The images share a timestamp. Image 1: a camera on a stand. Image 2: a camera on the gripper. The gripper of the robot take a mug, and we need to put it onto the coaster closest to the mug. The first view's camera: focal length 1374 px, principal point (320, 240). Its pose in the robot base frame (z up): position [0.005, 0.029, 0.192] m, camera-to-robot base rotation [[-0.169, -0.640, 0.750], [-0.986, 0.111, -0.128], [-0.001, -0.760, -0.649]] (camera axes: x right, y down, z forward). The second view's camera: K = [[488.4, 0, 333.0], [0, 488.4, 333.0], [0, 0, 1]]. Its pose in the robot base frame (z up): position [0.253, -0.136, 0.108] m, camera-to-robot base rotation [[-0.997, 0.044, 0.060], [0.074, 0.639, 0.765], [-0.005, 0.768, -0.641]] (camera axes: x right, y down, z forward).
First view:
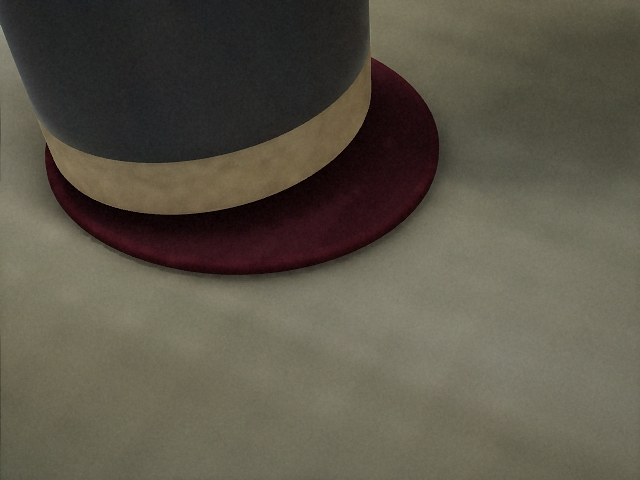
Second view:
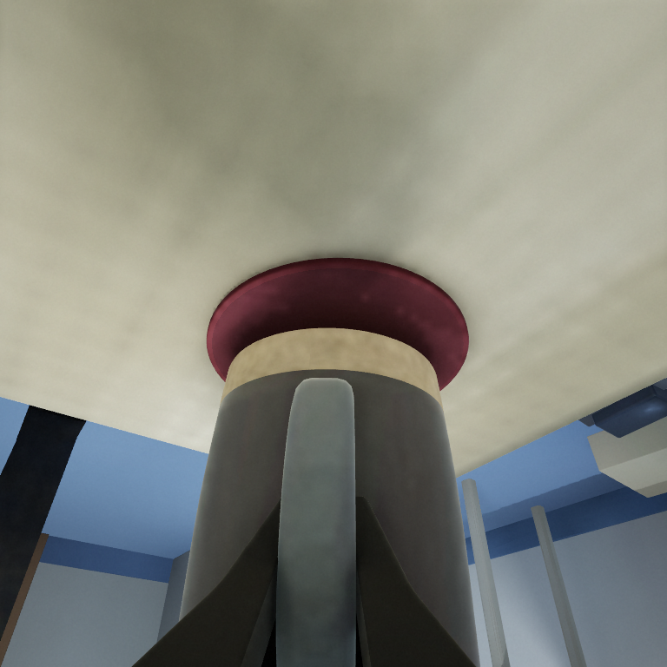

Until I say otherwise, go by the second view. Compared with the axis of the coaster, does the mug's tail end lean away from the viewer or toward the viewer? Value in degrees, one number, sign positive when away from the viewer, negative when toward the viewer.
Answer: 7
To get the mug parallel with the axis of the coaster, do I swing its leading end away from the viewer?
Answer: yes
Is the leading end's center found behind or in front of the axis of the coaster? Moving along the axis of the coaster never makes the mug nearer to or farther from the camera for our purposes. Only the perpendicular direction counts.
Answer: behind
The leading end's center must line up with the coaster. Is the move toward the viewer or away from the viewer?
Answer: toward
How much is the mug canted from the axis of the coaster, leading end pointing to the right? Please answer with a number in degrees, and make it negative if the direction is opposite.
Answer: 1
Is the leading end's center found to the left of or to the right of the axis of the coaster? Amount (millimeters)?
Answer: left, 1.7 mm
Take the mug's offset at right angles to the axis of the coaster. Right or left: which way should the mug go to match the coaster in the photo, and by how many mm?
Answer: Right, 1.7 mm
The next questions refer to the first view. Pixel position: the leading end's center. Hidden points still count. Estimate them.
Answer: (211, 113)
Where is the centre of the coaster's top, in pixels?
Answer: (244, 135)
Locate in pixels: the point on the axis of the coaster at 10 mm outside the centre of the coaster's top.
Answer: (242, 99)
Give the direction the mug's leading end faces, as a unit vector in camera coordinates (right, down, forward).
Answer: [0.13, 0.75, 0.64]
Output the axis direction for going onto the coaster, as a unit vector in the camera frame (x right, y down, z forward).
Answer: [0.00, 0.76, 0.65]
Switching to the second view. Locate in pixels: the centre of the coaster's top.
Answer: (337, 358)
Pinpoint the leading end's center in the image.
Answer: (332, 382)
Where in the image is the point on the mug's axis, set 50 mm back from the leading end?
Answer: (329, 529)
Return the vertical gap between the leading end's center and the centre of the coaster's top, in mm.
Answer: 5.4 mm
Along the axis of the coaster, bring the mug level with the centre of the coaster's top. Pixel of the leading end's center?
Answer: (332, 370)
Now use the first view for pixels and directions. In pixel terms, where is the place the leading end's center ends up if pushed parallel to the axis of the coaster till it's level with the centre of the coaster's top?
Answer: (212, 132)
